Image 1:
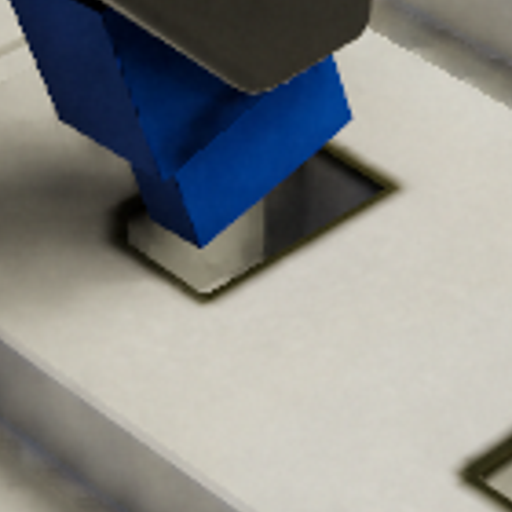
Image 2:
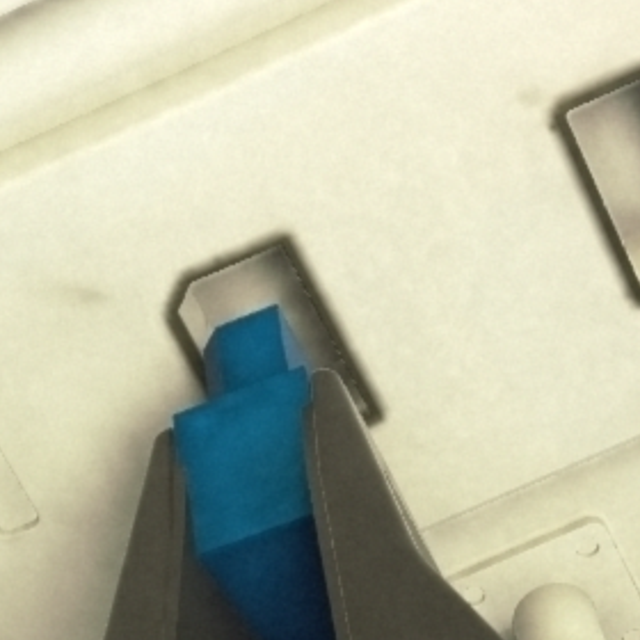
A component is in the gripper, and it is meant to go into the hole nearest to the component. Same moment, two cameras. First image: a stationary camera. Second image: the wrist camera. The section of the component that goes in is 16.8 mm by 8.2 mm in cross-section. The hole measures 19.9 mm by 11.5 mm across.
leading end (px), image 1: [244, 164]
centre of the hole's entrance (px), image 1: [246, 205]
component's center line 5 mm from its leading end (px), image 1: [228, 117]
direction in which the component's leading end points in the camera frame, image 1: [0.23, 0.66, 0.71]
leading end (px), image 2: [270, 377]
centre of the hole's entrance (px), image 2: [269, 355]
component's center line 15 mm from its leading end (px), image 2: [291, 503]
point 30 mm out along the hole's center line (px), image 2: [304, 537]
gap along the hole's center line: 3.7 mm
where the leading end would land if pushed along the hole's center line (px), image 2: [266, 357]
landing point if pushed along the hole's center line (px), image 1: [243, 204]
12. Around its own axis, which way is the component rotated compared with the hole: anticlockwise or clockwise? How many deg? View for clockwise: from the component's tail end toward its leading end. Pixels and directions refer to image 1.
clockwise, 1°
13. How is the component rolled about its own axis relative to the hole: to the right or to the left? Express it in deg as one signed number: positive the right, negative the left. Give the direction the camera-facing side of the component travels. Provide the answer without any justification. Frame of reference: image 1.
-1
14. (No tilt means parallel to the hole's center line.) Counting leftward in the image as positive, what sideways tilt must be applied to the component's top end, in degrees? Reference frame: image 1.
-15°
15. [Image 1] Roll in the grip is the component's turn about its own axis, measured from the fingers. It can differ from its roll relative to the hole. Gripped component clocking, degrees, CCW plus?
-2°
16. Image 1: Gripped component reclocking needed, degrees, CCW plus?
+2°
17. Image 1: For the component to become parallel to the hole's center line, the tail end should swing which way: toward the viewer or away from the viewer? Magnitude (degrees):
away, 7°
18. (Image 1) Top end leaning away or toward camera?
toward
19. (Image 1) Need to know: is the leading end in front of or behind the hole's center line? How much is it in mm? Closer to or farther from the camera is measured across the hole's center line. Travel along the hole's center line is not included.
behind, 0.2 mm
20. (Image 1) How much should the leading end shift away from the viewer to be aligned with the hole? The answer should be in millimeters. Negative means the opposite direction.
-0.2
